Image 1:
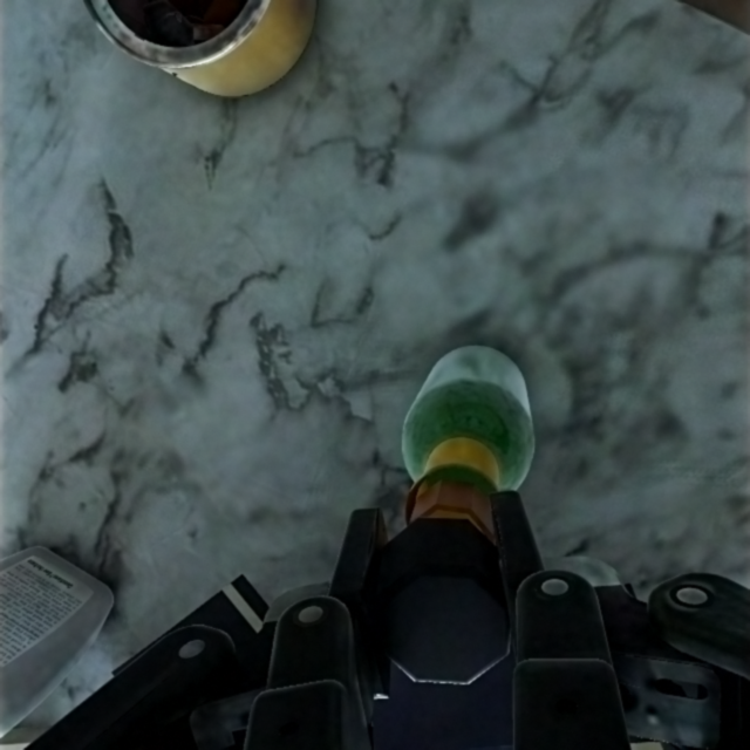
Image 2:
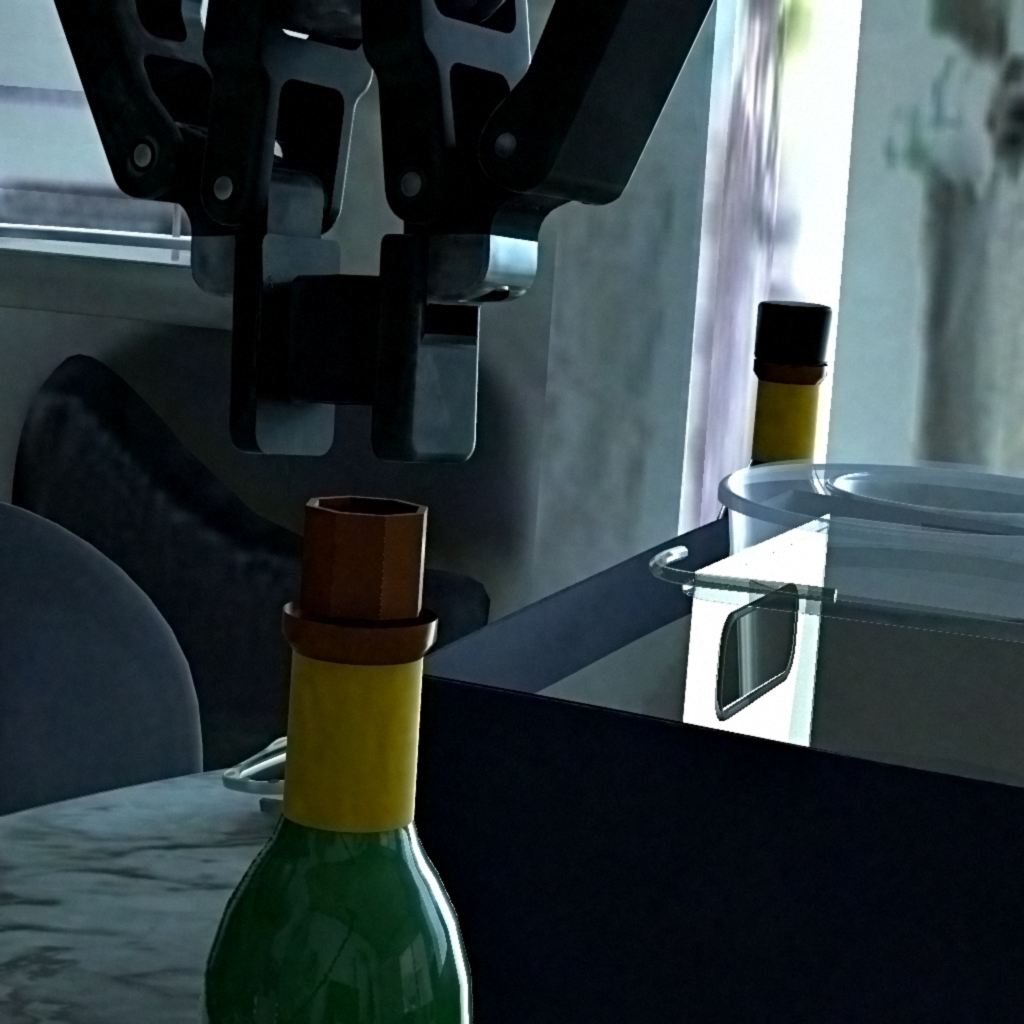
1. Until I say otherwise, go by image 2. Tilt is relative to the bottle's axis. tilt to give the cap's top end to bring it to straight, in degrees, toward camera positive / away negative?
+7.4°
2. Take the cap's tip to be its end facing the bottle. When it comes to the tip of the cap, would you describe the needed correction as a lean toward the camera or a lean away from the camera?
Away
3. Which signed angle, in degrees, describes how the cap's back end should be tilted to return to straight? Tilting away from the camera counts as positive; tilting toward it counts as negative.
-7.4°
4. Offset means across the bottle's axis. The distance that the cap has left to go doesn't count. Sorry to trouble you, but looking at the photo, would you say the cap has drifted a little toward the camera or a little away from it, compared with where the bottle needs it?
toward
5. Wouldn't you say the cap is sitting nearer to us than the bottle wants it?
Yes
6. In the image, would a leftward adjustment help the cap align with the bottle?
No
